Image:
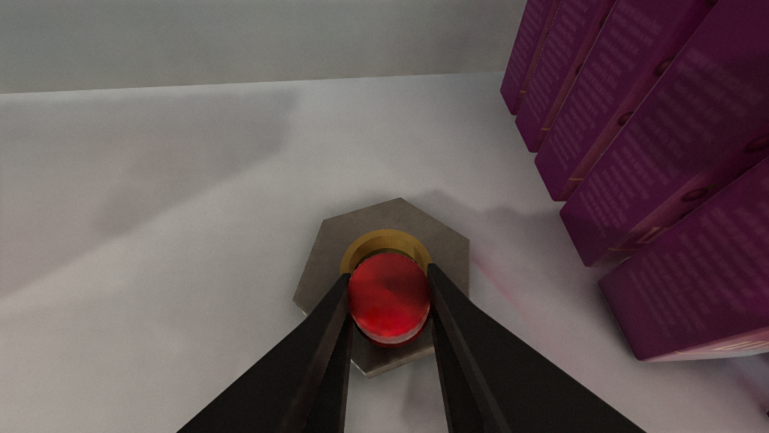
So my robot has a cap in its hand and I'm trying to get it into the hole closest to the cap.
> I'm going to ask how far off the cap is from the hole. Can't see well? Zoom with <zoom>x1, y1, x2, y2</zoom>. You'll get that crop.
<zoom>250, 83, 600, 433</zoom>
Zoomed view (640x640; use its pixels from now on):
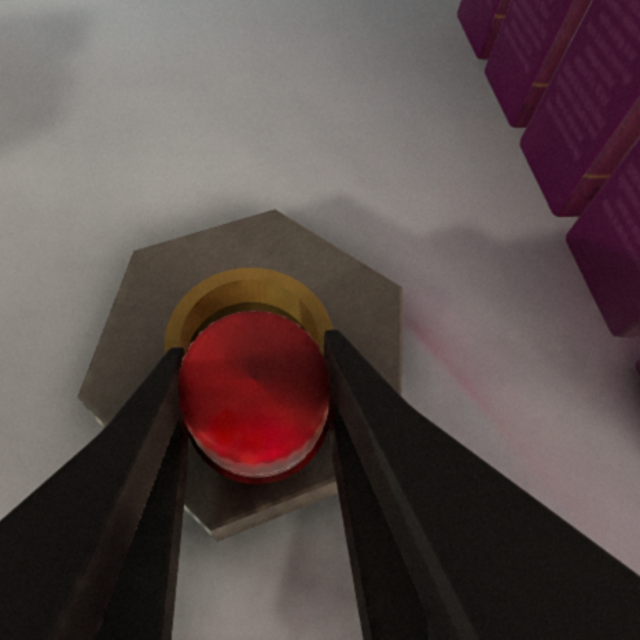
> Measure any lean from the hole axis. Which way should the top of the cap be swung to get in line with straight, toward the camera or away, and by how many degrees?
Away from the camera, 7°
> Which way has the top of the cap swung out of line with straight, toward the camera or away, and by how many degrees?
Toward the camera, 7°
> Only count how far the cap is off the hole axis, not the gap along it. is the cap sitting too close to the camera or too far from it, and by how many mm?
too close to the camera, 20.1 mm
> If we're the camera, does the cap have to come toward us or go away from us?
away from us
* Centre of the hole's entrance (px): x=249, y=338
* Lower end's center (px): x=256, y=404
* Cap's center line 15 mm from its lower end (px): x=255, y=388
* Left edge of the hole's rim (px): x=179, y=342
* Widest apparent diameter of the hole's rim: 139 px
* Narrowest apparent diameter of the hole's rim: 126 px
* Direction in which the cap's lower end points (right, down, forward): [0.04, 0.49, 0.87]
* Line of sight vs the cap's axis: 12°
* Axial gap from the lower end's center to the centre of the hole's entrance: 7.1 mm
